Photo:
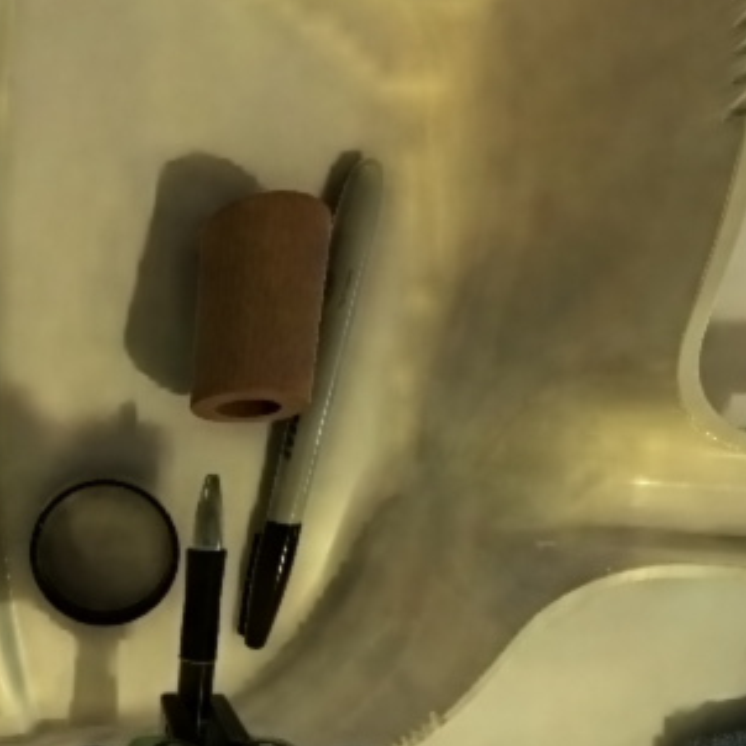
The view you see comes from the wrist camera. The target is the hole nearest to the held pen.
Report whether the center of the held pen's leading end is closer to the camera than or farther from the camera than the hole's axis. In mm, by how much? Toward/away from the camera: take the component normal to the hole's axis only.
Unclear from this view: probably between 10.0 mm closer and 0.0 mm. A closer look or another angle would help.

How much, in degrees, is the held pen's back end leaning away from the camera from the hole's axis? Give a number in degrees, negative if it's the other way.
+8

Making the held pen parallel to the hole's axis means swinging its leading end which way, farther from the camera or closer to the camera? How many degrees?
8 degrees farther

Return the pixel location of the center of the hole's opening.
(247, 408)

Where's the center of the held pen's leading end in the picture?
(212, 474)

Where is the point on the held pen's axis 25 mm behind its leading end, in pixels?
(205, 569)

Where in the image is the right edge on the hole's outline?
(281, 407)

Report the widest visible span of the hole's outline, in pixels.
66

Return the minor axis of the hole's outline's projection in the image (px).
18

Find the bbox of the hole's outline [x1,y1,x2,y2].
[215, 399, 281, 417]

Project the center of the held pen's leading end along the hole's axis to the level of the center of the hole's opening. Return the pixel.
(218, 403)

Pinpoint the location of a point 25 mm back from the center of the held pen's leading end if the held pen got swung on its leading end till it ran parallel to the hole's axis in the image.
(204, 570)
